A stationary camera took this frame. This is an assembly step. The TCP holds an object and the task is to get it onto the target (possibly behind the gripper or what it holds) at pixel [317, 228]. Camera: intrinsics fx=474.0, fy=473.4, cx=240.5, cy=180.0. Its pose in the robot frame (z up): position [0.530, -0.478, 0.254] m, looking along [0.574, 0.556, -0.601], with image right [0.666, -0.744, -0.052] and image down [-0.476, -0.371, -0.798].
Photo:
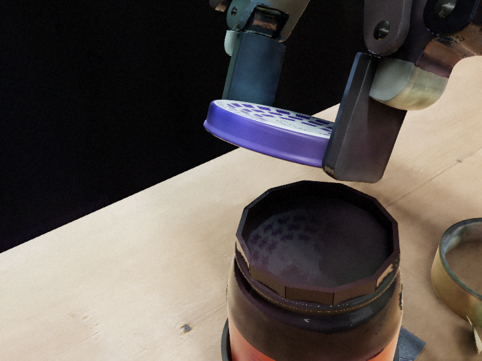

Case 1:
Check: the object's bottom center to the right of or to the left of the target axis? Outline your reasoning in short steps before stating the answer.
Bottom at (290,144), target at (317,228)
Gap along the axis ≈ 23.9 mm
Pushed straight on, it lands at (289,194)
Its miss has a component of 28.6 px left
Scale that way ≈ 2.61 px/mm
Offset = 28.6 / 2.61 = 11.0 mm
Answer: Left
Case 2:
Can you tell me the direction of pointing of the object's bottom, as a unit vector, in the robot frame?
[-0.45, -0.04, -0.89]
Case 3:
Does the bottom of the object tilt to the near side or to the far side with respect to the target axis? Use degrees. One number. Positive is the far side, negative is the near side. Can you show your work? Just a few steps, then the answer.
If it were straight, the object would be seen about 57° from end-on
It's seen about 81° from end-on
Its top leans 81 - 57 = 24° to the far side, so its bottom points to the near side
Answer: -24
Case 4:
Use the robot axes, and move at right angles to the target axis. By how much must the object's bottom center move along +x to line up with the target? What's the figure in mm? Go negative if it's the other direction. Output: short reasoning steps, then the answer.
Move right ≈ 11.0 mm, along [0.57, -0.82, 0.00]
Move to the far side ≈ -19.5 mm, along [0.82, 0.57, 0.00]
x: 11.0 × 0.57 + -19.5 × 0.82 = -9.7 mm
Answer: -9.7
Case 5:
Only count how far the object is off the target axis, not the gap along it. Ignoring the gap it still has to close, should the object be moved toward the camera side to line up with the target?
Yes
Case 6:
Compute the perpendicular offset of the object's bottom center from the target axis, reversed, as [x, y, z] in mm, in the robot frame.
[-9.9, -20.1, 0.0]
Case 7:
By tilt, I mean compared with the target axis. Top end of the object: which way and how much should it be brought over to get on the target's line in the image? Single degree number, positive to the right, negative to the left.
-13°
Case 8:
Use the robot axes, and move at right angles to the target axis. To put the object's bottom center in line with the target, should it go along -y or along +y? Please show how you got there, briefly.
Move right ≈ 11.0 mm, along [0.57, -0.82, 0.00]
Move to the far side ≈ -19.5 mm, along [0.82, 0.57, 0.00]
y: 11.0 × -0.82 + -19.5 × 0.57 = -20.1 mm
Answer: -y
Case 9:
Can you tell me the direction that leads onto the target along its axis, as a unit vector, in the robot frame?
[0.00, 0.00, -1.00]
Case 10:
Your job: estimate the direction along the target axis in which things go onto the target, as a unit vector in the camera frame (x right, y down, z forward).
[0.05, 0.80, 0.60]
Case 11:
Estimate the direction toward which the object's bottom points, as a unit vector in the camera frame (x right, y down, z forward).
[-0.22, 0.94, 0.25]
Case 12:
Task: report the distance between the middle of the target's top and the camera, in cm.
17.8 cm
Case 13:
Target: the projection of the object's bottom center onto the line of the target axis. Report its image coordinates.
(320,176)
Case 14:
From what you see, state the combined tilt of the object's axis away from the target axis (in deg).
27°
